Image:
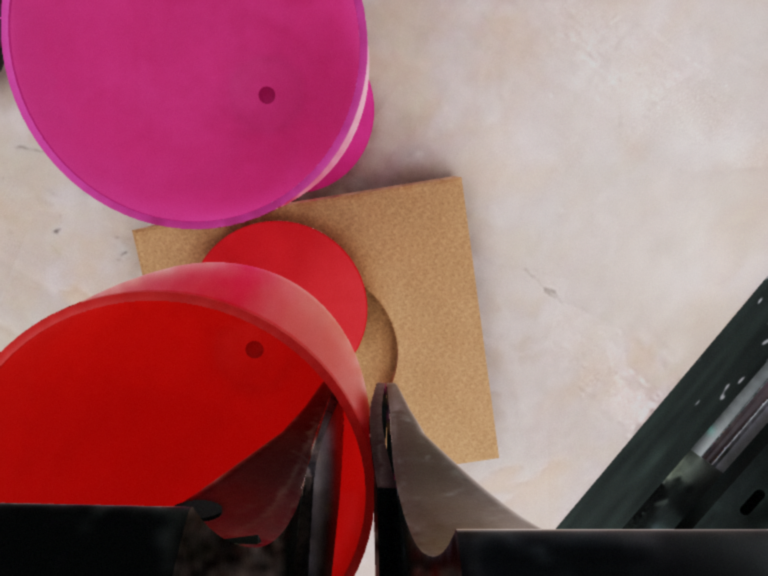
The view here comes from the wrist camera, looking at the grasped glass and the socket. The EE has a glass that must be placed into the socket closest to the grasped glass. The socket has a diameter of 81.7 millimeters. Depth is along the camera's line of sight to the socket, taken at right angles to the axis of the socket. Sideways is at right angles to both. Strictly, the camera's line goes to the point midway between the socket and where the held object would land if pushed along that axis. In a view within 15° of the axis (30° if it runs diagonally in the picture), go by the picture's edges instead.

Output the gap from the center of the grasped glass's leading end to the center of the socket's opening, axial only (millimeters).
5.3
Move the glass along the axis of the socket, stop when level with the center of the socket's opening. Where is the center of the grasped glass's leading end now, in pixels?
[281, 306]
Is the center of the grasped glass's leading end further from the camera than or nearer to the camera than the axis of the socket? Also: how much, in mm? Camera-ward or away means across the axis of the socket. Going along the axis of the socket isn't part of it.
13.9 mm nearer
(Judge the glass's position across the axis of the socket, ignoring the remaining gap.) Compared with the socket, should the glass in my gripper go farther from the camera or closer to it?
It should go farther from the camera.
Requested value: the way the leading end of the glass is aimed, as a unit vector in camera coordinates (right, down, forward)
[-0.02, -0.19, 0.98]
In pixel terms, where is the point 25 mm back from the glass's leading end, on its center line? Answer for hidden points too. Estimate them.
[271, 322]
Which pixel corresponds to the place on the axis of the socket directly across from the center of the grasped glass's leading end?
[308, 357]
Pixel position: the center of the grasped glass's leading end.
[279, 308]
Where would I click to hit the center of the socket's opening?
[310, 354]
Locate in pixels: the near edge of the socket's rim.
[351, 278]
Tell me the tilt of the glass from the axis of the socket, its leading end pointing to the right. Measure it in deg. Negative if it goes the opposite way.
-1
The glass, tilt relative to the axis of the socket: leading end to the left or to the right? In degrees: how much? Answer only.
1 degree left
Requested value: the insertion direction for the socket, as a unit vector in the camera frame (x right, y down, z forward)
[0.00, -0.19, 0.98]
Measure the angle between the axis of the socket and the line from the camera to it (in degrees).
18
